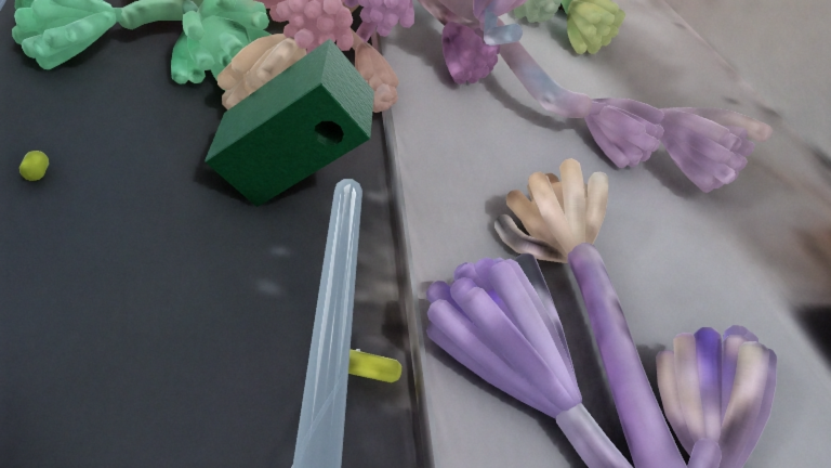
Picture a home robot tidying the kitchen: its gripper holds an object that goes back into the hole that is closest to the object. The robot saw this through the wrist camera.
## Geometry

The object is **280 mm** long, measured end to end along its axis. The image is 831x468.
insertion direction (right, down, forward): [0.00, -0.68, 0.73]
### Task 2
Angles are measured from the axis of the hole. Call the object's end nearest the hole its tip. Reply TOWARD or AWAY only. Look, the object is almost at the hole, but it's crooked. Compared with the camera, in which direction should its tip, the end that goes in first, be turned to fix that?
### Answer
TOWARD
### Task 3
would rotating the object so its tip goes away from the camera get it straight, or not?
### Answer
no
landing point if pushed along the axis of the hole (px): (354, 141)
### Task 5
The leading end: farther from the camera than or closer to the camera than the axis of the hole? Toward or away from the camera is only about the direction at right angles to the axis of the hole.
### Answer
farther
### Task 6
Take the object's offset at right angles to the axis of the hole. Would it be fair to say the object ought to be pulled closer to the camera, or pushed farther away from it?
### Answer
pulled
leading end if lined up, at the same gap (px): (320, 177)
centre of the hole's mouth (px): (328, 133)
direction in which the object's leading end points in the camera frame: [-0.03, -0.56, 0.83]
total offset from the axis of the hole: 7.3 mm
